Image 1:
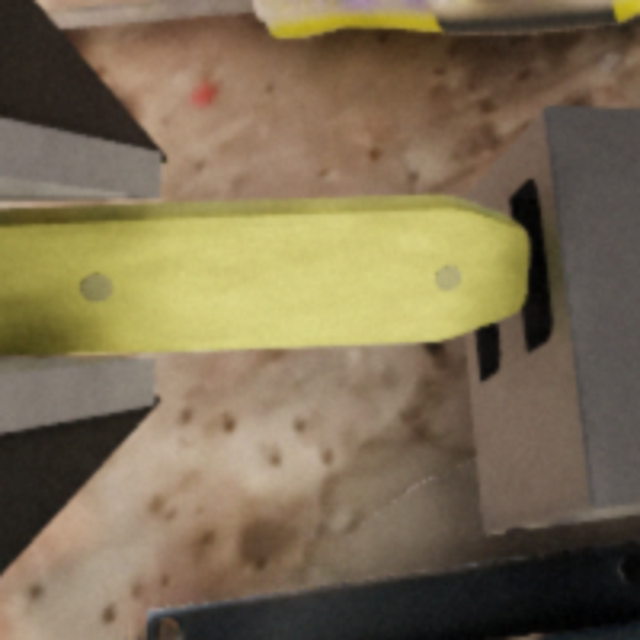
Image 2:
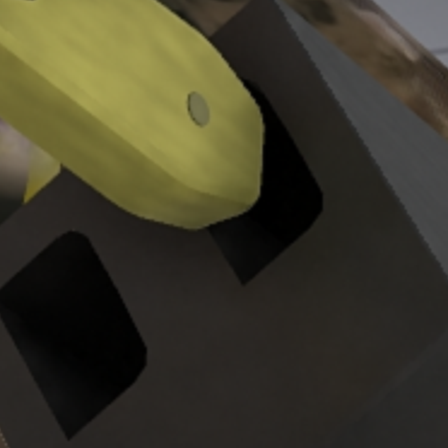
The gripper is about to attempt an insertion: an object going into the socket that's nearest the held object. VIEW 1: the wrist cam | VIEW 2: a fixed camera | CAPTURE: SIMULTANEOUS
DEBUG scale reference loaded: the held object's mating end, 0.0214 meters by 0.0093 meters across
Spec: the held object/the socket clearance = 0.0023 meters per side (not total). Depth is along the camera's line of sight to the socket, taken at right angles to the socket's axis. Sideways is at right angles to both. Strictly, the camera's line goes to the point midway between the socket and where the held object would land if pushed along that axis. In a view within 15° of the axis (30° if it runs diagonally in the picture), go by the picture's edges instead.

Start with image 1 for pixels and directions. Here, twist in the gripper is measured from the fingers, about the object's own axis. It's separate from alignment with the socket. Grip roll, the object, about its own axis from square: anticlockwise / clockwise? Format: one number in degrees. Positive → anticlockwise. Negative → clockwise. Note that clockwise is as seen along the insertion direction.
-15
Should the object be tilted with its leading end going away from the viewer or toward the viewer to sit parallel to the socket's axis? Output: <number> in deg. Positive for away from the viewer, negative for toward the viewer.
2
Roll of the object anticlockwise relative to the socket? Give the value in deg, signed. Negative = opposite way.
-29
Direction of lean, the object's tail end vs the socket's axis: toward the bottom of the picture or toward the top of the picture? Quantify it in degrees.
1 degree up
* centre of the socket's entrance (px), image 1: [531, 264]
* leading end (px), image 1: [523, 265]
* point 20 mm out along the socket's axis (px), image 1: [403, 268]
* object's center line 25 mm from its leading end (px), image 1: [360, 269]
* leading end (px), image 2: [237, 172]
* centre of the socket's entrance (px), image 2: [244, 175]
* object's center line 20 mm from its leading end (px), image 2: [124, 88]
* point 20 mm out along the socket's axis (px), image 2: [137, 90]
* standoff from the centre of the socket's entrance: 1.2 mm
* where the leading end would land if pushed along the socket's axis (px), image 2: [243, 177]
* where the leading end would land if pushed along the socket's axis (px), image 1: [530, 265]
